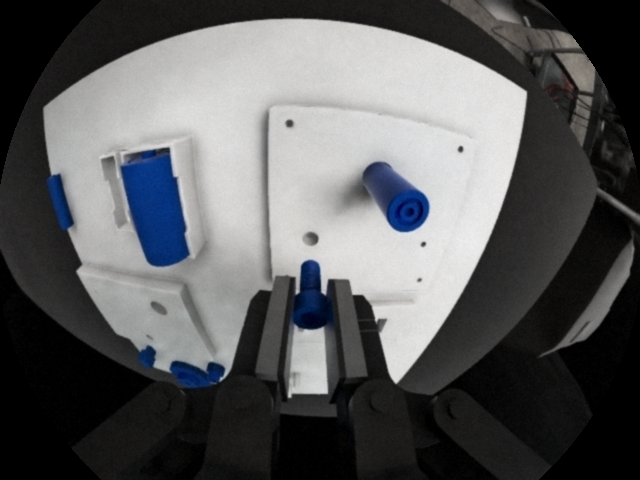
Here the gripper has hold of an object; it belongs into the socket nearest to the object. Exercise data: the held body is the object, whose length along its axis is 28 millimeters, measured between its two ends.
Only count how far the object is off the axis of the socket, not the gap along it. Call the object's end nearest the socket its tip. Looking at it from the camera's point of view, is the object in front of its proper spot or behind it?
front
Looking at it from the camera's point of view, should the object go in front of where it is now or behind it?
behind
